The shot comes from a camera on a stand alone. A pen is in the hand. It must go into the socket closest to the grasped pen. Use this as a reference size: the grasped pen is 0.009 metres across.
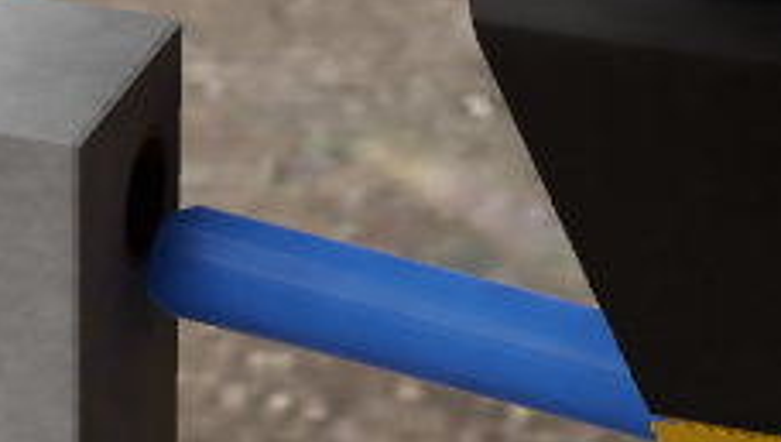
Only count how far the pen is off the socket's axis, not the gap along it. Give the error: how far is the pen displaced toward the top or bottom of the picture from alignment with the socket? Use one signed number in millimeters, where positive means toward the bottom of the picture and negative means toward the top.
+4.3 mm

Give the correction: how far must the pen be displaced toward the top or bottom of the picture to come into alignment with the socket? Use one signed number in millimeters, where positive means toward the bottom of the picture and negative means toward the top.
-4.3 mm

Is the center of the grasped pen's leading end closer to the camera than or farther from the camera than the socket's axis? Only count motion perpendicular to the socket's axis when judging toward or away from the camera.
farther

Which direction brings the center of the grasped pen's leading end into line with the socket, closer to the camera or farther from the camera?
closer

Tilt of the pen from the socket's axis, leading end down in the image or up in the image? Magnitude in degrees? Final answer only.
up, 5°

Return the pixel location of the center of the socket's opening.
(145, 197)

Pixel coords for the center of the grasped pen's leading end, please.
(161, 253)

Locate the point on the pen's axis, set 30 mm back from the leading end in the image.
(520, 347)

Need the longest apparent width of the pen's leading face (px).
108 px

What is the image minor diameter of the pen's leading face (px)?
24 px

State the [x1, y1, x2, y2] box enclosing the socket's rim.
[125, 135, 164, 258]

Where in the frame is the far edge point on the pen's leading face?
(172, 255)

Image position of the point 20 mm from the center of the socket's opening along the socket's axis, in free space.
(388, 235)

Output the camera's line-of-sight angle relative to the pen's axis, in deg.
77°

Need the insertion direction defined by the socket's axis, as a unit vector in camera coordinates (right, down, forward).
[-0.97, -0.16, 0.17]

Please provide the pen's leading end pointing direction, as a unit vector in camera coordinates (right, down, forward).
[-0.96, -0.25, 0.11]

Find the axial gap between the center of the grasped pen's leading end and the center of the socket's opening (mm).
1.3 mm

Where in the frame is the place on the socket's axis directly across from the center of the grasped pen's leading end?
(160, 199)

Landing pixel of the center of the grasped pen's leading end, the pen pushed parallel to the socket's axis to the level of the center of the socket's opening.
(146, 251)

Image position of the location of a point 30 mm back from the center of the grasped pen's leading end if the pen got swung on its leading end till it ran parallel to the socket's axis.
(524, 312)

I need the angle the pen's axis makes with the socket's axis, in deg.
6°
